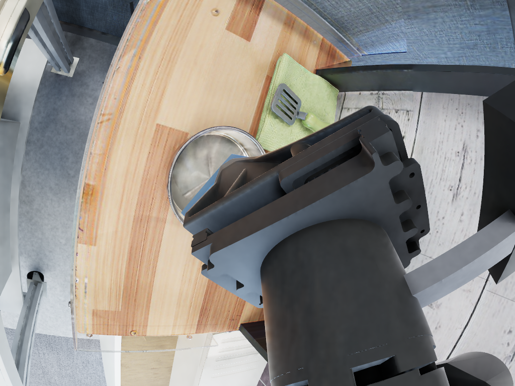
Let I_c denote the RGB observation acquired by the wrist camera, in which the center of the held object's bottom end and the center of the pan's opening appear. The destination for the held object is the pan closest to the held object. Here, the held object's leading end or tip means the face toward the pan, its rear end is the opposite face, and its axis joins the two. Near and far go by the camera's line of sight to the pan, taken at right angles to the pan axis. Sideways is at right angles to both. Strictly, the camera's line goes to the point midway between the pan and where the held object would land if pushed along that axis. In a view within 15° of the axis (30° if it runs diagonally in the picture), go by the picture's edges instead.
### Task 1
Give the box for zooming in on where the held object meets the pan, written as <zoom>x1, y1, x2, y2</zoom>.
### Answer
<zoom>100, 90, 310, 300</zoom>
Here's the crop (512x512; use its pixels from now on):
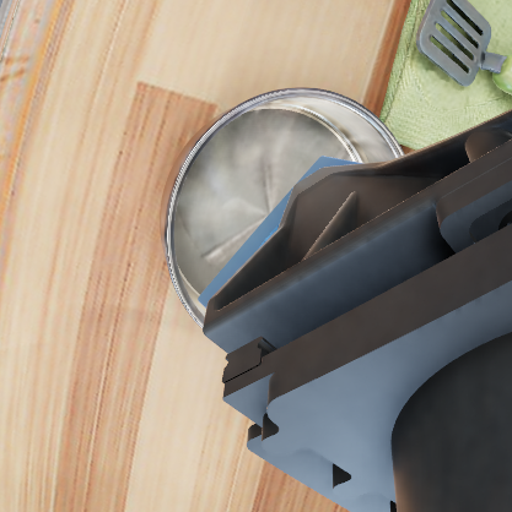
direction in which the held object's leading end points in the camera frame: [-0.56, -0.22, 0.80]
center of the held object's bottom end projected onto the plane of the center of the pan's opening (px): [268, 242]
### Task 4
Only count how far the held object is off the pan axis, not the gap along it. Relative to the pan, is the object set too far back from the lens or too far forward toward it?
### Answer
Too far forward toward the lens, 10 mm.
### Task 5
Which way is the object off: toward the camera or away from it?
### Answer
Toward the camera, 10 mm.
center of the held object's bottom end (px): [289, 254]
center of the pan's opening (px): [303, 229]
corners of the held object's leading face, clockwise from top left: [321, 154], [373, 214], [259, 351], [195, 298]
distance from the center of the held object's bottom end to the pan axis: 14 mm
